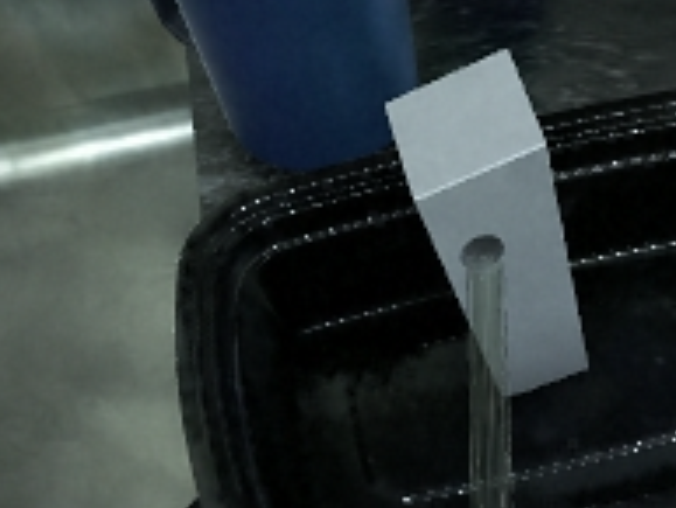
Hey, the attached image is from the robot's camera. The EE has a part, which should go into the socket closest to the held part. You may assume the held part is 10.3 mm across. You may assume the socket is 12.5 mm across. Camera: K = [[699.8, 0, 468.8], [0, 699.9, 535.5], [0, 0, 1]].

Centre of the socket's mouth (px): (482, 253)
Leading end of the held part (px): (485, 265)
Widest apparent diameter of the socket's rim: 46 px
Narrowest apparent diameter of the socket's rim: 32 px
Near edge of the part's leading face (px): (481, 253)
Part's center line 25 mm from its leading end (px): (487, 345)
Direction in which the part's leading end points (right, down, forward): [-0.02, -0.96, 0.29]
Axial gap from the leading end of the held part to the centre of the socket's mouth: 3.8 mm
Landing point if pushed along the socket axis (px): (481, 255)

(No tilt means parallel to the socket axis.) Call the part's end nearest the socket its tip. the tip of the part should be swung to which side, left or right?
left

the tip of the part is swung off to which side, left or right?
right
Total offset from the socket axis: 0.8 mm
